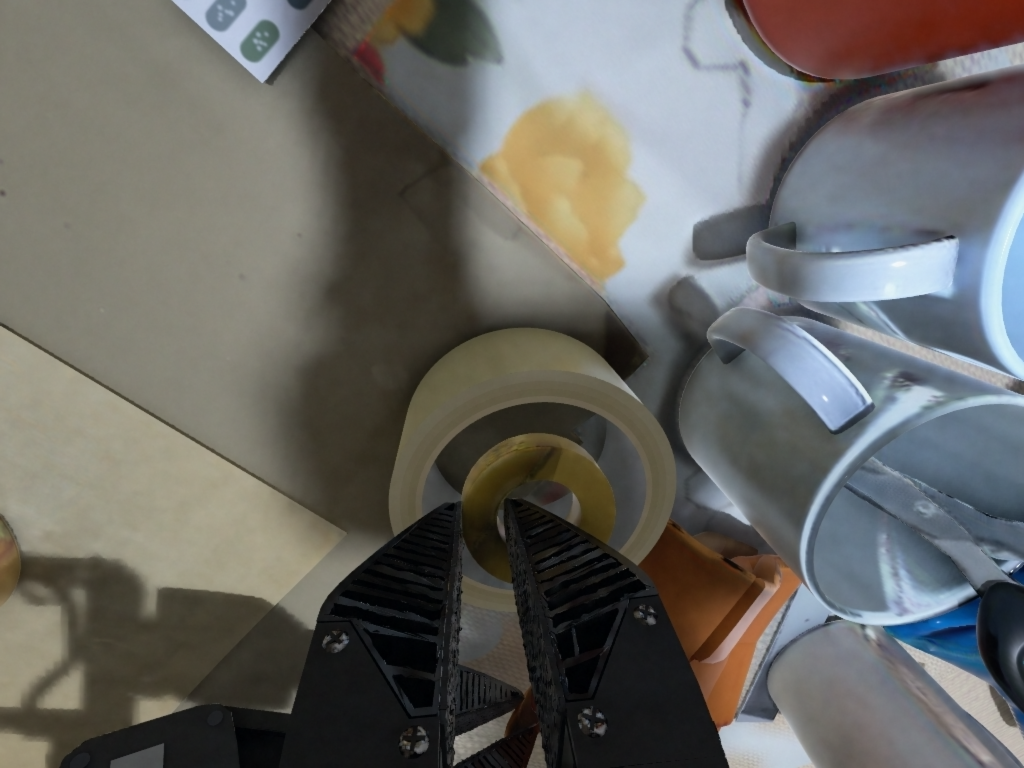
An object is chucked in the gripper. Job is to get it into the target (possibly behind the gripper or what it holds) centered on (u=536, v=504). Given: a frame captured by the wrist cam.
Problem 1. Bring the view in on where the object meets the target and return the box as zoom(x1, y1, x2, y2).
zoom(240, 240, 660, 660)
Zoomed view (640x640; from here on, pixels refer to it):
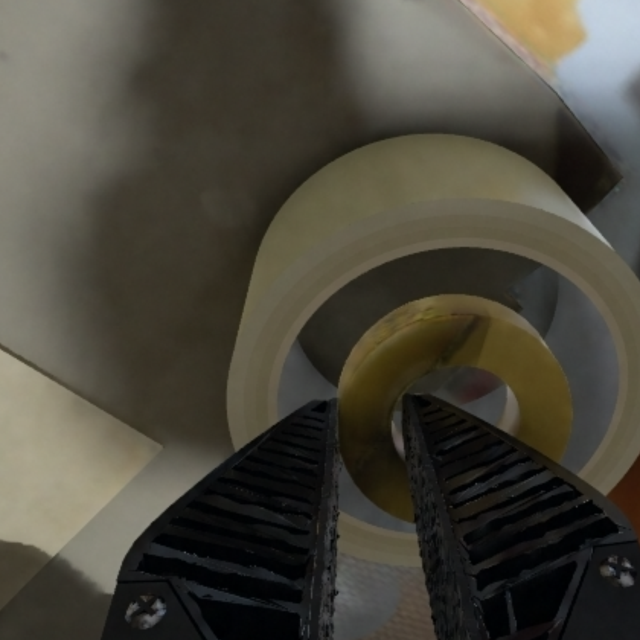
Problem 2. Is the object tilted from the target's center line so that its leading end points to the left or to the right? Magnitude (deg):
Left, 1.9 deg
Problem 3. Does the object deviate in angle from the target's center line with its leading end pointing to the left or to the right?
Left
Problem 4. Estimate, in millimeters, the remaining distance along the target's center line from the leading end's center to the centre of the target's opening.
4 mm
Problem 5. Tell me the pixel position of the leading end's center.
(448, 396)
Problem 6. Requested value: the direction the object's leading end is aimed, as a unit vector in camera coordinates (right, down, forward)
[-0.11, -0.25, 0.96]
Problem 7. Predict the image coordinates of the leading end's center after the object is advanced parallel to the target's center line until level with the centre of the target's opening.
(445, 386)
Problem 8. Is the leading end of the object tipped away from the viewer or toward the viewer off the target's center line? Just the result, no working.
Away
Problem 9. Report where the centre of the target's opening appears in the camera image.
(451, 403)
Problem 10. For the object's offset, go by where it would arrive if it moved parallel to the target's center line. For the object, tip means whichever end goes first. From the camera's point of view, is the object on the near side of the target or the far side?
The near side.
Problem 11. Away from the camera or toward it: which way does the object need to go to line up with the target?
away
